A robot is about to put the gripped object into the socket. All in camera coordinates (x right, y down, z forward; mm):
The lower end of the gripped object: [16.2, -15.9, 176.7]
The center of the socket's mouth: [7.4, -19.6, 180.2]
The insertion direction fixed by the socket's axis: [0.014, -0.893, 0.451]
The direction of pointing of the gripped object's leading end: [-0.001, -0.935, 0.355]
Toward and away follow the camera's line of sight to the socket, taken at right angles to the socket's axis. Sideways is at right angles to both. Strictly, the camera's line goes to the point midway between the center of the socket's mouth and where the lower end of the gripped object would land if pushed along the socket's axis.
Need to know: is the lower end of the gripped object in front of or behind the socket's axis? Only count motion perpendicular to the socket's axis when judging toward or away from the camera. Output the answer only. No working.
In front
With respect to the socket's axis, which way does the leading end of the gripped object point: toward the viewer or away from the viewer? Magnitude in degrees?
6° toward
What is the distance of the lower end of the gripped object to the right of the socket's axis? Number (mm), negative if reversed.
9.0
